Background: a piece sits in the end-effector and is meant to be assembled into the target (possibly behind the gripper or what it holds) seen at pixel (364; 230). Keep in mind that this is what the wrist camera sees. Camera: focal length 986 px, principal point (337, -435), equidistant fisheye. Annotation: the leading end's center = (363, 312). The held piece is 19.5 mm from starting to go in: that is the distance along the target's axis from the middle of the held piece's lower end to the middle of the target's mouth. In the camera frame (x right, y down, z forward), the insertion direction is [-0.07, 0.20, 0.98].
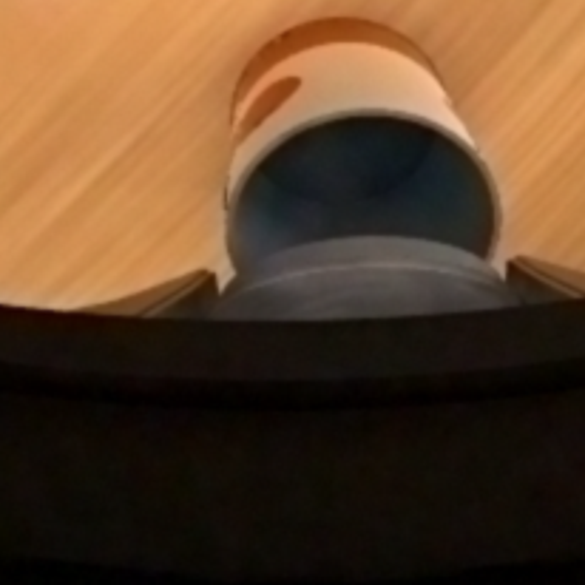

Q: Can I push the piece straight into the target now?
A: Not yet. Tilt the piece's tail end 7° right and 26° to the near side, pivoting on its leading end. Move the piece 3 mm right and 4 mm to the near side. Then push it straight in.
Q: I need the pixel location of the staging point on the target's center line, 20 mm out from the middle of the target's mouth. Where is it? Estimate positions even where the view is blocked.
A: (378, 289)
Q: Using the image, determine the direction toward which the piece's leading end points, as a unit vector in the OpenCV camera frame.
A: [-0.02, -0.26, 0.97]
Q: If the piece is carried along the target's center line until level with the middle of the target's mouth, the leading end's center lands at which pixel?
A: (351, 253)
